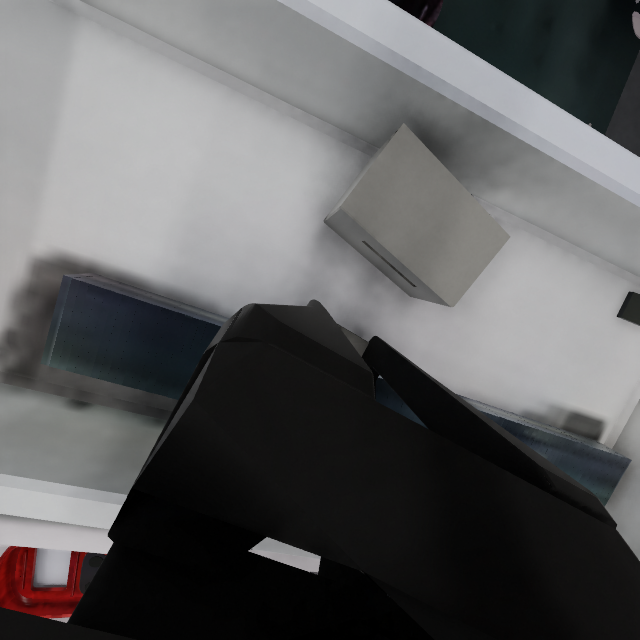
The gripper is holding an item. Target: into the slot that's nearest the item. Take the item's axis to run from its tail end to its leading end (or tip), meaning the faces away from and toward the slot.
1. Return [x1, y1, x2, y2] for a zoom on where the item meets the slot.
[300, 210, 460, 370]
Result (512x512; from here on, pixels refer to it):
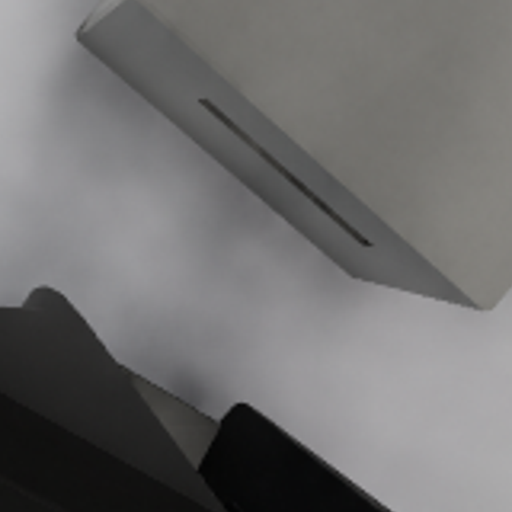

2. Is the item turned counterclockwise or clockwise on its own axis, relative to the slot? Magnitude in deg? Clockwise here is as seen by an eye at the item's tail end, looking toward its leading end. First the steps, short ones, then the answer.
Across its leading end, its midline runs from [37, 315] to [222, 425]
Matched to the slot, that would run from [40, 315] to [215, 423]
So it's rolled about 12° counterclockwise
So: counterclockwise, 12°

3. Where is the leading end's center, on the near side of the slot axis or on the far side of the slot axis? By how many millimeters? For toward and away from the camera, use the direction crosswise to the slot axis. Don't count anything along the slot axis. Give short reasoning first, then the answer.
Leading end at [130, 370], slot at [287, 174]
Gap along the axis ≈ 31.4 mm
Pushed straight in, it lands at [282, 177]
Its miss has a component of 4.7 px to the far side
Scale that way ≈ 1.88 px/mm
Offset = 4.7 / 1.88 = 2.5 mm
So: far side, 2.5 mm

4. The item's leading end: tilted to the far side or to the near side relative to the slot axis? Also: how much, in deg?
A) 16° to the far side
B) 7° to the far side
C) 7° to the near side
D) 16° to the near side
B

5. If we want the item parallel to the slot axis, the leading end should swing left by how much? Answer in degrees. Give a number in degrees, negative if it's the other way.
-8

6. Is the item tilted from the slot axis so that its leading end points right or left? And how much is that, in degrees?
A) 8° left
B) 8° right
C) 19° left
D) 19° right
A

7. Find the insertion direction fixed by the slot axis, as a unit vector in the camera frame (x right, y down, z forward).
[0.61, -0.79, -0.06]

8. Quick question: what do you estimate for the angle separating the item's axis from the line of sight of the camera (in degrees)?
85°

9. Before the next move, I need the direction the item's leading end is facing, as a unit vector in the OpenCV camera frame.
[0.50, -0.86, 0.07]
